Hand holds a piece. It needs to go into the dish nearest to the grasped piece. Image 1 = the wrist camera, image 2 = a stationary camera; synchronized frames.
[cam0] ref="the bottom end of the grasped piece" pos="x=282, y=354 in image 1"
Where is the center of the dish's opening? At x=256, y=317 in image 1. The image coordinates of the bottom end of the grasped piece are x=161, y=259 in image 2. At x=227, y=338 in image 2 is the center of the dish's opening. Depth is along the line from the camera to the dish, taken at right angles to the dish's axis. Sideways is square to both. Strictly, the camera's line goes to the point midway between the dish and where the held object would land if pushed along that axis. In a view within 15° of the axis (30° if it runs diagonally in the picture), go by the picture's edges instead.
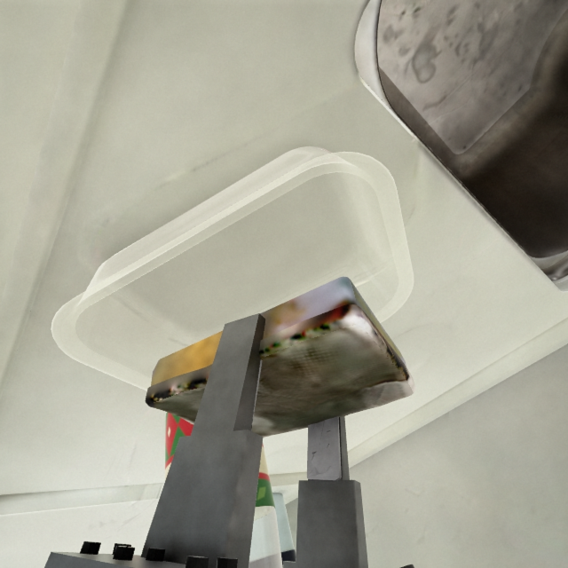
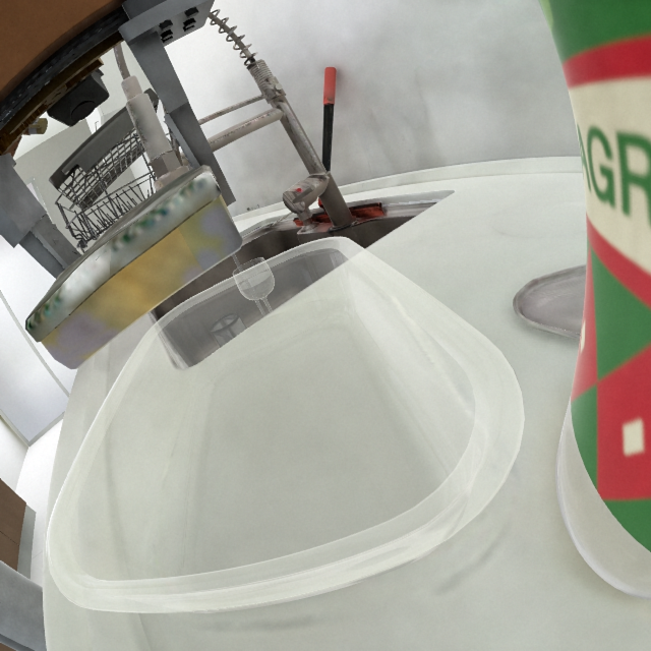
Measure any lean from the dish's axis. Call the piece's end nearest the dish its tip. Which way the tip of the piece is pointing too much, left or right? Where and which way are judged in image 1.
It points too much to the right.

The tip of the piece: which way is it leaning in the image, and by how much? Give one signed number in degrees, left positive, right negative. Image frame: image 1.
-11°

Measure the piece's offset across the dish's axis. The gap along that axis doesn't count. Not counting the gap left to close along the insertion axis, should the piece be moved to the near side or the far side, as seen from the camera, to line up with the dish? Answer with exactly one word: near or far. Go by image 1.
far

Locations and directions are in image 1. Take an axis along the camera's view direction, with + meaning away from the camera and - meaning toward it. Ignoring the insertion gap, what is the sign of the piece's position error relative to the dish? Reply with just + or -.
-

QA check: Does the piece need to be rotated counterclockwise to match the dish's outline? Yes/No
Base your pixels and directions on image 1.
No

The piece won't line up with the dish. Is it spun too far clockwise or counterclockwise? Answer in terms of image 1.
It's spun 6° too far counterclockwise.
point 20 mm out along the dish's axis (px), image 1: x=263, y=347
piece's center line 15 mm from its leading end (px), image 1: x=284, y=386
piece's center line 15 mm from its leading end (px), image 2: x=138, y=228
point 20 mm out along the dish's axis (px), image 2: x=200, y=292
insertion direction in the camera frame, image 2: [0.36, 0.81, 0.46]
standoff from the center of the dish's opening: 36 mm
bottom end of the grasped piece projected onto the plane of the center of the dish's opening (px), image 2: x=206, y=336
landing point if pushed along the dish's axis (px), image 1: x=265, y=297

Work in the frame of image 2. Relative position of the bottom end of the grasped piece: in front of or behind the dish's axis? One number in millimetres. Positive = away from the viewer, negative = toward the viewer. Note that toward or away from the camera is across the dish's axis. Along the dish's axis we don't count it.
15

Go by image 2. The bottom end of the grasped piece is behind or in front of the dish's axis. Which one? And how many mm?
15 mm behind
